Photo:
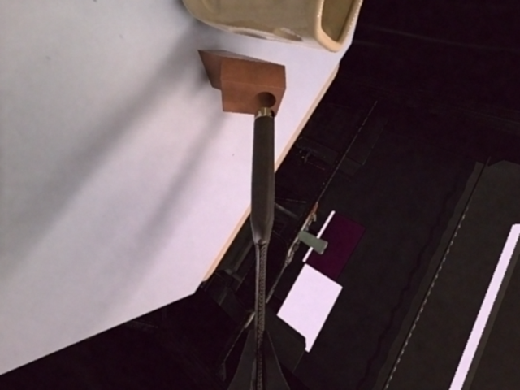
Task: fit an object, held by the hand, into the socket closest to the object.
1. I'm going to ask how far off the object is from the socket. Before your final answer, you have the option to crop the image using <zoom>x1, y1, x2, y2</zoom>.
<zoom>190, 70, 320, 200</zoom>
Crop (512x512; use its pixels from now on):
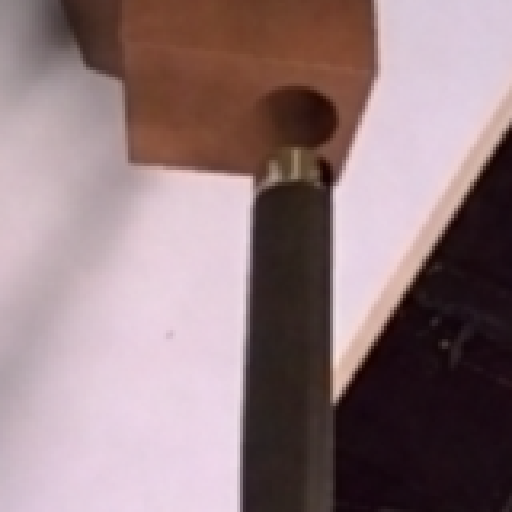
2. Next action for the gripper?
It's lined up and straight, so guide it straight in.
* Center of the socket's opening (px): [294, 121]
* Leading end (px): [293, 170]
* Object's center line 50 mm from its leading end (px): [294, 374]
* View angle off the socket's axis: 48 degrees
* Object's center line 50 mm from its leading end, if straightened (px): [295, 371]
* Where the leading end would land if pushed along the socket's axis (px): [293, 121]
